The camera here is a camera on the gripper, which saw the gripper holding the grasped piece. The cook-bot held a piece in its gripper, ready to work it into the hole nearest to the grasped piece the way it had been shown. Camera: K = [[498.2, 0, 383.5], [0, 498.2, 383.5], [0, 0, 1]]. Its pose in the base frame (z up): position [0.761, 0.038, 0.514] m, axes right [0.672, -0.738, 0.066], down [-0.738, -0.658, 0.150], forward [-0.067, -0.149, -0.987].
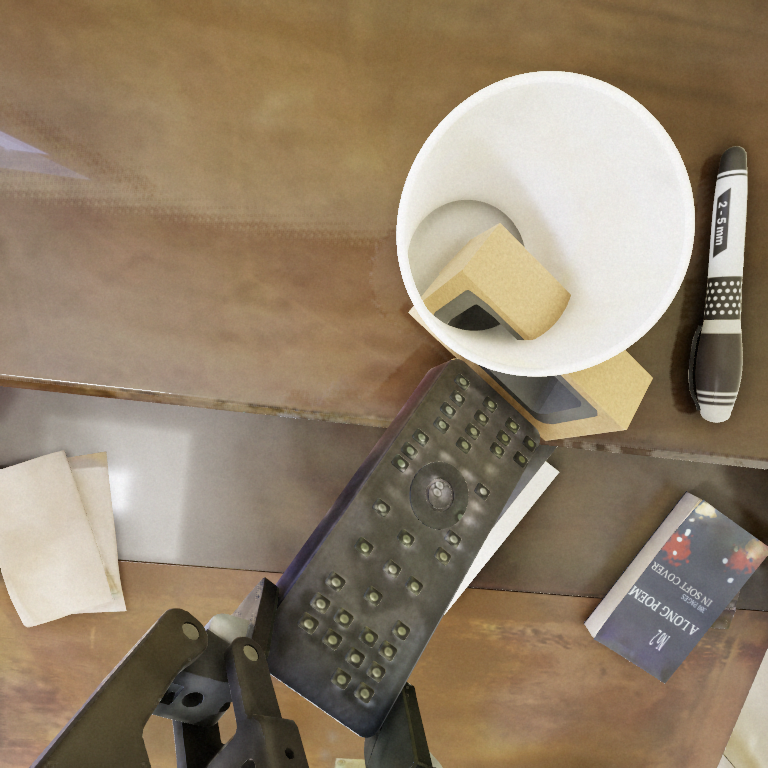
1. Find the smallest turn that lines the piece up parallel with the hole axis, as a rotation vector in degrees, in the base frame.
[-1, 0, -1]
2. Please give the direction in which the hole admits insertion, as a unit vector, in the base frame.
[0.89, 0.00, -0.45]
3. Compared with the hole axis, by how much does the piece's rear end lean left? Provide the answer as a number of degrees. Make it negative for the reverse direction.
-1
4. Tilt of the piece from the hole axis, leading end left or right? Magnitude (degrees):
1° left
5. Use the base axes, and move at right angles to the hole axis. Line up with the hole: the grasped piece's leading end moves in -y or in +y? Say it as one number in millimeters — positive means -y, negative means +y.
-9
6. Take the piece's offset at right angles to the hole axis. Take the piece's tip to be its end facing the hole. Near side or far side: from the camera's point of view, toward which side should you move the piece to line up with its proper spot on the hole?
Near side
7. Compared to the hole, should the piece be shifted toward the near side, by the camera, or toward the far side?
Toward the near side, 25 mm.
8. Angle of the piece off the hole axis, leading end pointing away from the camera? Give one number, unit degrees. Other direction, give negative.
-1
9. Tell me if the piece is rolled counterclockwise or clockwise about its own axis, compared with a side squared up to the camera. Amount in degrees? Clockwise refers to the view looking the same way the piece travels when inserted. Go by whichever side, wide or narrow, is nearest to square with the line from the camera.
23° clockwise
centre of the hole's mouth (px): [510, 363]
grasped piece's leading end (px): [487, 398]
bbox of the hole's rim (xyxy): [441, 302, 585, 415]
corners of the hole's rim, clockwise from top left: [441, 325], [478, 302], [585, 405], [537, 415]
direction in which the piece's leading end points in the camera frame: [0.56, -0.74, 0.38]
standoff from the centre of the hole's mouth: 7 mm
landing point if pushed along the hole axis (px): [494, 388]
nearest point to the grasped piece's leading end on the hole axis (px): [502, 375]
